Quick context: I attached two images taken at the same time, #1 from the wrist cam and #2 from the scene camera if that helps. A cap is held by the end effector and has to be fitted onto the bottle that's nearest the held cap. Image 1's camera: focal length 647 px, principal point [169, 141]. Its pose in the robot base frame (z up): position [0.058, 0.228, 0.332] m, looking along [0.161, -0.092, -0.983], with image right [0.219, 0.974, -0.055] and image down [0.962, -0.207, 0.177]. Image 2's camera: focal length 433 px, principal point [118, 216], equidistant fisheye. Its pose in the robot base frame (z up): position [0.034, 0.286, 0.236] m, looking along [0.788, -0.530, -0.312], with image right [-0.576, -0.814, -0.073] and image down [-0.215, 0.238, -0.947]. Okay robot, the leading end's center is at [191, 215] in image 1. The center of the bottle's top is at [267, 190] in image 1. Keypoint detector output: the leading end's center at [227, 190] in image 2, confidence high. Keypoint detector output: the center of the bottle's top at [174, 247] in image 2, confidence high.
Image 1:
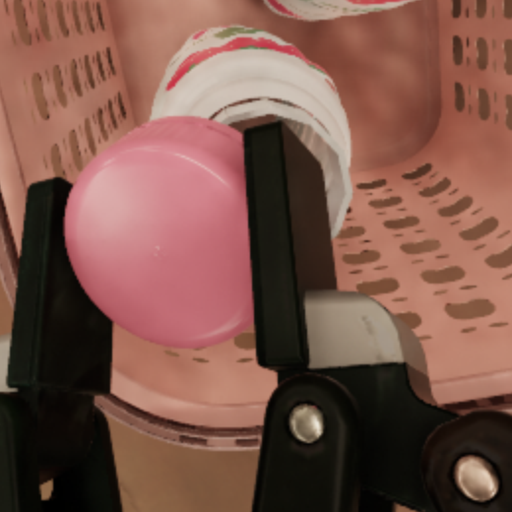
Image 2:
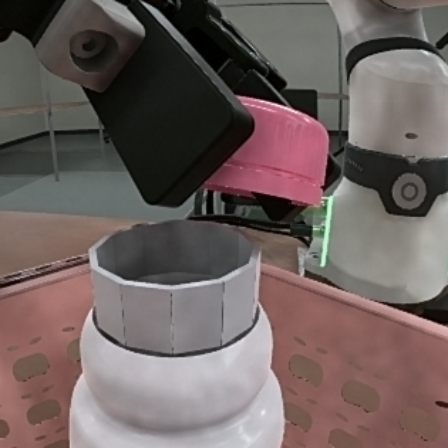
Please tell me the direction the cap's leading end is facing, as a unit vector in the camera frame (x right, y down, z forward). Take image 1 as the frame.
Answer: [0.36, -0.29, 0.88]

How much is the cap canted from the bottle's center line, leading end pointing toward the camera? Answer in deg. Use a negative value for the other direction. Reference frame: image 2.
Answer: 17

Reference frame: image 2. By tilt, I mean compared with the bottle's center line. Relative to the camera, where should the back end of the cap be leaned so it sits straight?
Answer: Toward the camera

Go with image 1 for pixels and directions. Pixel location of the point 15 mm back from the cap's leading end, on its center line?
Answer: [162, 250]

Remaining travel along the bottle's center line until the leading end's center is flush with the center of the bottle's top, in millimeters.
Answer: 8.6 mm

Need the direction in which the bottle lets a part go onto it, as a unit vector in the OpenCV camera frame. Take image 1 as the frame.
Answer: [0.06, -0.18, 0.98]

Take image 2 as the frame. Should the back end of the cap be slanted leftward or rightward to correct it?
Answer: It should be slanted leftward.

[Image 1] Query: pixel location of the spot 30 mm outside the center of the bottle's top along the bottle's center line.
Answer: [284, 238]

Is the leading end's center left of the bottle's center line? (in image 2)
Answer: no

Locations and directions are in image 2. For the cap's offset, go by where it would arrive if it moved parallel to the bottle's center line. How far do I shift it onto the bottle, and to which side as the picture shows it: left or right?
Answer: 11.1 mm to the left

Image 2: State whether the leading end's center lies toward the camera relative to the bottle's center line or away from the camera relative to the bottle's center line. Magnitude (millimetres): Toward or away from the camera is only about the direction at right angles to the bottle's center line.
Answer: away, 10.8 mm

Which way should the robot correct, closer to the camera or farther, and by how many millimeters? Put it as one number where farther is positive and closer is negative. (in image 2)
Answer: -10.8 mm

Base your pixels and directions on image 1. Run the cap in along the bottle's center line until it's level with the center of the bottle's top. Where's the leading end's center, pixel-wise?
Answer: [192, 203]

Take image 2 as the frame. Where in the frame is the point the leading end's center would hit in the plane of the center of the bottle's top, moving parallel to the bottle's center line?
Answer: [227, 228]

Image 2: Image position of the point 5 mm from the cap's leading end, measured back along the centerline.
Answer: [231, 167]
